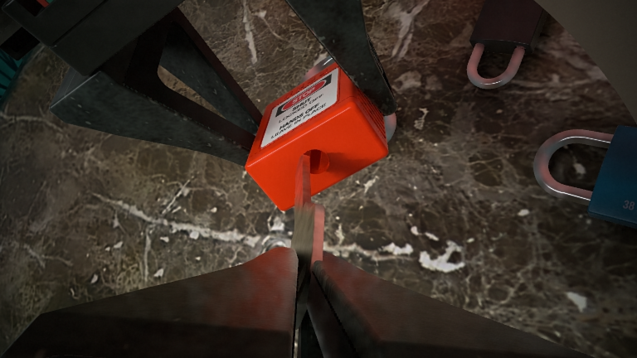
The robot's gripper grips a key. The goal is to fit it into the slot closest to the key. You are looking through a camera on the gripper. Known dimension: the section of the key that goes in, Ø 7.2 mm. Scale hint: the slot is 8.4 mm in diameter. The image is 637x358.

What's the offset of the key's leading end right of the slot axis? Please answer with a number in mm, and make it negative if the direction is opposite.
-4
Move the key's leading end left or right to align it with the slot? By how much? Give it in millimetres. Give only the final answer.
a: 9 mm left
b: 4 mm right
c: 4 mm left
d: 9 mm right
b
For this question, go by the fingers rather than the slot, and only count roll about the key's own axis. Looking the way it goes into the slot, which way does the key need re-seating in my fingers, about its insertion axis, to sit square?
Counterclockwise
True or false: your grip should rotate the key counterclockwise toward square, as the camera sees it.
True
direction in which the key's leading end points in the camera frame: [-0.03, -0.52, 0.86]
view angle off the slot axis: 30°
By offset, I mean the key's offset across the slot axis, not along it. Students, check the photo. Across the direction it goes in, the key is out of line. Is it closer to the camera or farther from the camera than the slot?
Closer
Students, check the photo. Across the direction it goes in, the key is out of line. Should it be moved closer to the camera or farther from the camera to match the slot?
Farther
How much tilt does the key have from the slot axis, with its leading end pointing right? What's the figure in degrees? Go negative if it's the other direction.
-5
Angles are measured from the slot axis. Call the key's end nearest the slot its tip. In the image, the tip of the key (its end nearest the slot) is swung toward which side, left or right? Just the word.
left
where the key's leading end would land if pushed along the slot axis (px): (303, 155)
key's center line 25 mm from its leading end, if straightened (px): (294, 212)
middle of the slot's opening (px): (315, 161)
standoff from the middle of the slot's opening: 4 mm
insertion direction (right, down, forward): [0.05, -0.52, 0.85]
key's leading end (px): (302, 161)
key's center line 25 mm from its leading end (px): (302, 211)
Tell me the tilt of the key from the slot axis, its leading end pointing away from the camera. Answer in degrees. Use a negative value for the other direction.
1
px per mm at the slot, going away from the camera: 3.0
